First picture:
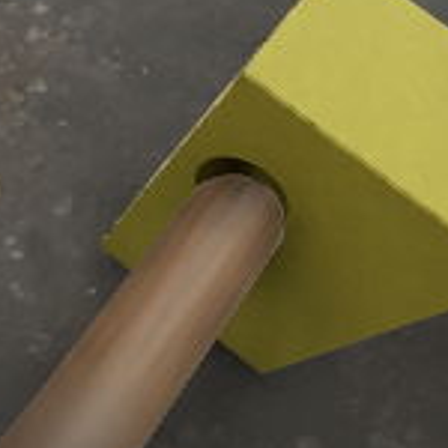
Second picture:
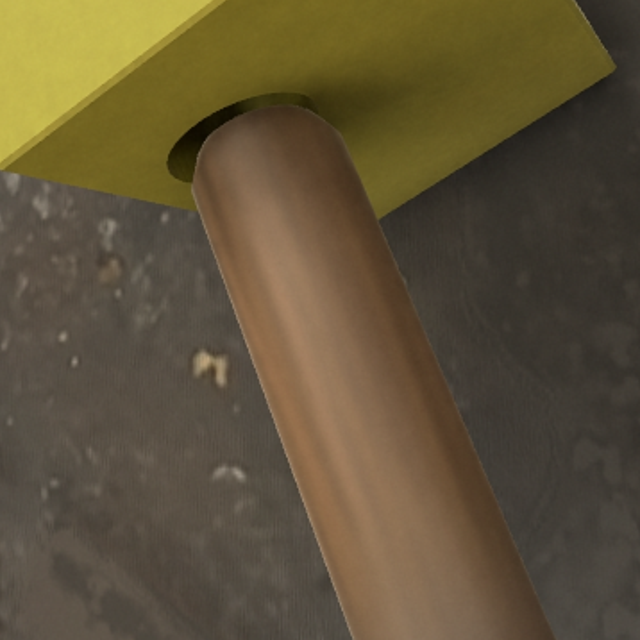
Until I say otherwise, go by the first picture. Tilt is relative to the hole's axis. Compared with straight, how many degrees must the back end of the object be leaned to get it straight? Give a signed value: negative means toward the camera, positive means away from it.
+5°
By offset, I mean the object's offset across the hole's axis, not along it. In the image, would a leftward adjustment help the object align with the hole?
Yes
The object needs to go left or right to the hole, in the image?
Left
